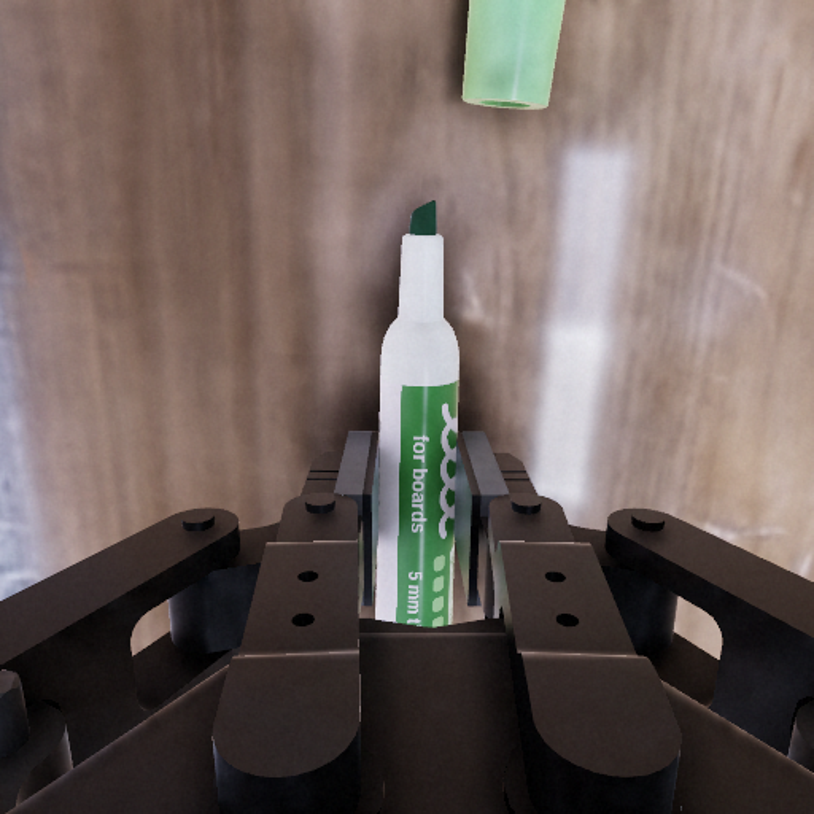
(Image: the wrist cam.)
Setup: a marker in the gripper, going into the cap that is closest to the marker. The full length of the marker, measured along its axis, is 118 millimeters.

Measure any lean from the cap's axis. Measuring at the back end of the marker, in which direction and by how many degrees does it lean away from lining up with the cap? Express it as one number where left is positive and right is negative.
-4°
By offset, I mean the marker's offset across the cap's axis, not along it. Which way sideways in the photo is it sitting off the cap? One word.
left
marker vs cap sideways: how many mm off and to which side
12.4 mm, left
